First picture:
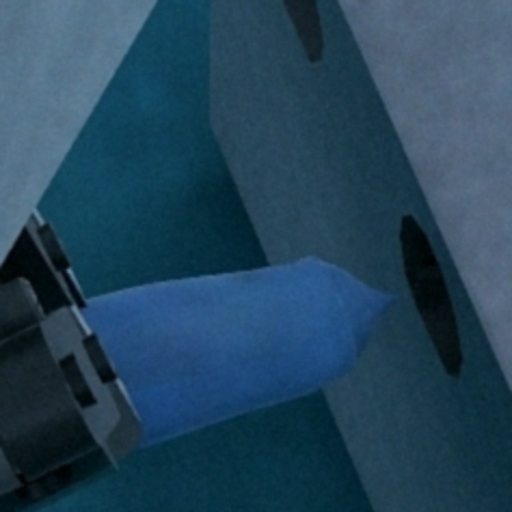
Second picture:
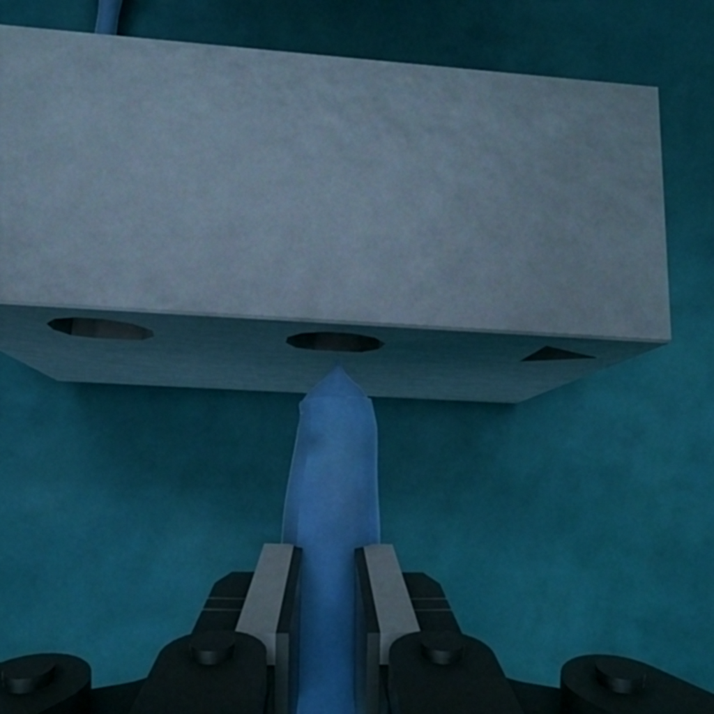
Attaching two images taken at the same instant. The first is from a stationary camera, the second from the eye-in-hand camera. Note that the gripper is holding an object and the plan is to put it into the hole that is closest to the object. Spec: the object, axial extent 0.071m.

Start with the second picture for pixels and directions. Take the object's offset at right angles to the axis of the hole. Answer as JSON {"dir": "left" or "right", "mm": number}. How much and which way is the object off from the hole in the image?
{"dir": "right", "mm": 1}
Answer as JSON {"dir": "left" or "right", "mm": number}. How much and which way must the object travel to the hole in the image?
{"dir": "left", "mm": 1}
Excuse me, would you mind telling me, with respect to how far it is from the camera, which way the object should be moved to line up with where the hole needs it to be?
Farther from the camera
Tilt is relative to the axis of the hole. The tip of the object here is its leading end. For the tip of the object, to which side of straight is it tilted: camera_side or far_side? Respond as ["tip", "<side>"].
["tip", "far_side"]
